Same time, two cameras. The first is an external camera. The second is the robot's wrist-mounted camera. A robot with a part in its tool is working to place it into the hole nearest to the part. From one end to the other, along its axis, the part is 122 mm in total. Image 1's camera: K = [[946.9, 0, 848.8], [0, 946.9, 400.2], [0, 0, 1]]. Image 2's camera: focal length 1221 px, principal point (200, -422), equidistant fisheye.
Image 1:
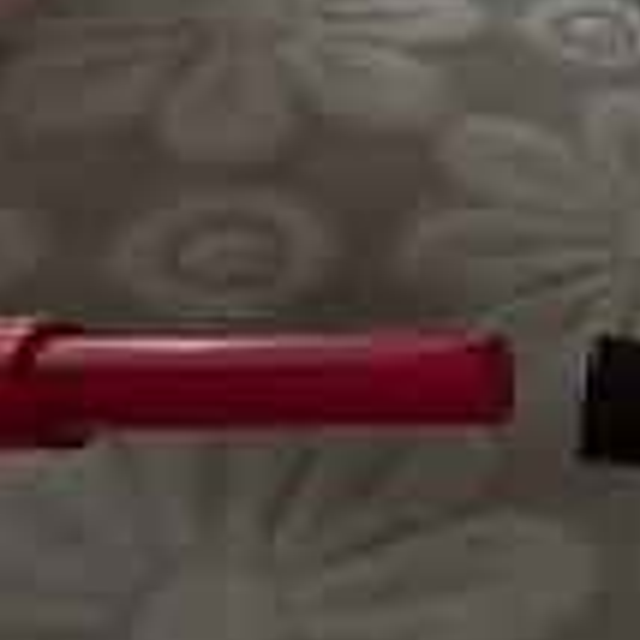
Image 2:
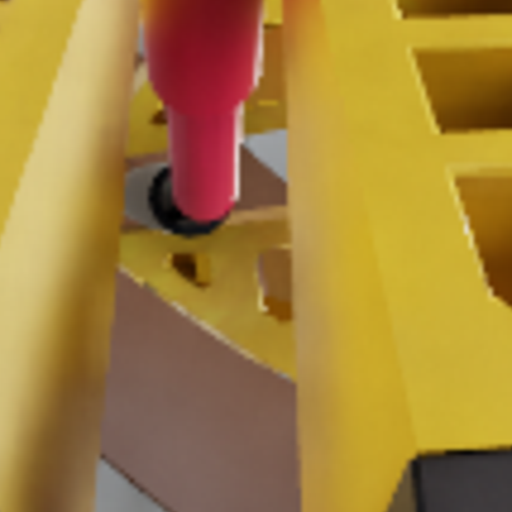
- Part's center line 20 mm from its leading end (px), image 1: (250, 383)
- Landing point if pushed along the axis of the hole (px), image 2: (194, 191)
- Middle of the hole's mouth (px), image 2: (191, 197)
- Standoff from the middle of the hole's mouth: 6.7 mm

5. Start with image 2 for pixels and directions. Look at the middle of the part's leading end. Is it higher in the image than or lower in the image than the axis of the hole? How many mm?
Higher, 0.7 mm
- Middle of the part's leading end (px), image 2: (204, 191)
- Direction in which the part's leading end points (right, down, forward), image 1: [1.00, -0.01, -0.04]
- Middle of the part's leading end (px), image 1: (498, 380)

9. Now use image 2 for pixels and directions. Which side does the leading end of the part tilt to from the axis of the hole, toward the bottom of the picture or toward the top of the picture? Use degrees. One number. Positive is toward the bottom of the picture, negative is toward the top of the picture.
+20.3
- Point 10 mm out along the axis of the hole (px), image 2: (207, 197)
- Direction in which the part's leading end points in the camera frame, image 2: [0.01, 0.75, 0.66]
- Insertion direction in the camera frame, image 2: [-0.19, 0.47, 0.86]

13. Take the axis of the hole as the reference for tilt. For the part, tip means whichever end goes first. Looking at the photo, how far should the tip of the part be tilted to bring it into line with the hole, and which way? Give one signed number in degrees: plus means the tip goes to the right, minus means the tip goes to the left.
-10.8°

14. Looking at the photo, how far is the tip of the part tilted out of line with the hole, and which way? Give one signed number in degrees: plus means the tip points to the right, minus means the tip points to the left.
10.8°
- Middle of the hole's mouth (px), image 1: (586, 397)
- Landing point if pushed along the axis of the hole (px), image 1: (586, 392)
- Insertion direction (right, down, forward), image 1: [0.93, 0.13, 0.33]
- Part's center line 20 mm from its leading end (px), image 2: (203, 128)
